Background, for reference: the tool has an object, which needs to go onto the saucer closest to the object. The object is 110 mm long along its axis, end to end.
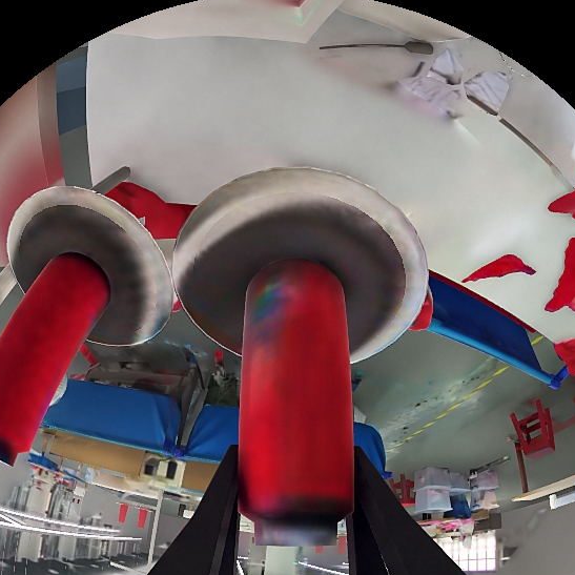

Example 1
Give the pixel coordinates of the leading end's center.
(295, 294)
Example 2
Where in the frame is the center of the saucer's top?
(297, 293)
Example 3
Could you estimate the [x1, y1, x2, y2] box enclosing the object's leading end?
[248, 256, 341, 326]
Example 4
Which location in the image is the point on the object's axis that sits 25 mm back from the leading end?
(295, 331)
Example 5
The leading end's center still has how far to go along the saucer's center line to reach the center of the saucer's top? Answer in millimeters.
4.3 mm
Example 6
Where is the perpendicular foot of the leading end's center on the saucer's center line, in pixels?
(297, 299)
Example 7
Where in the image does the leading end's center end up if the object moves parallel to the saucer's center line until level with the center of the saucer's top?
(295, 289)
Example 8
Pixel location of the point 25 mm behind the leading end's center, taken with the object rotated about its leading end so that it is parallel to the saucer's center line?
(291, 331)
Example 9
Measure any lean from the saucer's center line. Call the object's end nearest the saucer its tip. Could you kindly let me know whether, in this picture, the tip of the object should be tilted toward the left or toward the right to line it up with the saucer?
The tip should be tilted toward the right.
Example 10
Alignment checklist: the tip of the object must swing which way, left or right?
right
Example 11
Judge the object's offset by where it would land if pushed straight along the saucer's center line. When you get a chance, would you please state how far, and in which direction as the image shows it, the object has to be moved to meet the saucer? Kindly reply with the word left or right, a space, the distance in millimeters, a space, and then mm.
right 1.4 mm
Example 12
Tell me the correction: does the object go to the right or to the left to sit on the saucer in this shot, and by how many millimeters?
To the right, 1.4 millimeters
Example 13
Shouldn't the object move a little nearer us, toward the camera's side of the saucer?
No
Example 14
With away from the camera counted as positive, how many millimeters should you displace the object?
2.7 mm
